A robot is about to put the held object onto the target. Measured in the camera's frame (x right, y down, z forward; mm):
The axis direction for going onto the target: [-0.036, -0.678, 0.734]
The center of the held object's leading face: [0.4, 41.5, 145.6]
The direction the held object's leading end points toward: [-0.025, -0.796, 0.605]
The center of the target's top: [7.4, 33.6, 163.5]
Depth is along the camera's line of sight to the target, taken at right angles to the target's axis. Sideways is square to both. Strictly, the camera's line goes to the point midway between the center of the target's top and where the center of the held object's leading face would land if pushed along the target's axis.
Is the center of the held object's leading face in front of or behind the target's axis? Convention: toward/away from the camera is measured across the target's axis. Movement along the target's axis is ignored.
In front
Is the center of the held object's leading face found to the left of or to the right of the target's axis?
Left
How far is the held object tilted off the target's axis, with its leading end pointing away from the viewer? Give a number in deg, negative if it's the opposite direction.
-10
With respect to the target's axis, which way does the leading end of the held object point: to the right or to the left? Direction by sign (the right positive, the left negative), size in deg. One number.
+1
